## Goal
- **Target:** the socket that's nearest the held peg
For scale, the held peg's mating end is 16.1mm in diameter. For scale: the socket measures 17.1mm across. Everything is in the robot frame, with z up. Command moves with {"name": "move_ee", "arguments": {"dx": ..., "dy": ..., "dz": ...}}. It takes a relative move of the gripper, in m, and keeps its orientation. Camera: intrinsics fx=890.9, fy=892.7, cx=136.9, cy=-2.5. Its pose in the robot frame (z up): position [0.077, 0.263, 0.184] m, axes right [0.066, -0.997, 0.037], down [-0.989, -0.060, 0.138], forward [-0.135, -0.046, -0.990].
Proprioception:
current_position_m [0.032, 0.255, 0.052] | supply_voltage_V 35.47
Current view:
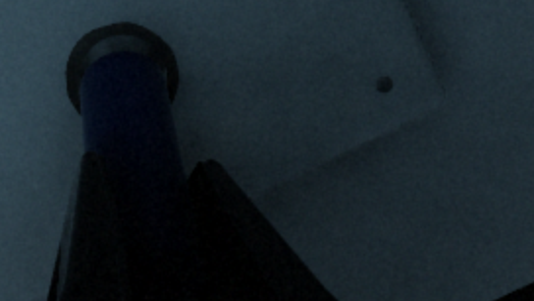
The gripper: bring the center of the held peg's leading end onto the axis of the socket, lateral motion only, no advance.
{"name": "move_ee", "arguments": {"dx": 0.000, "dy": 0.000, "dz": 0.000}}
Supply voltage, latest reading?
35.47 V
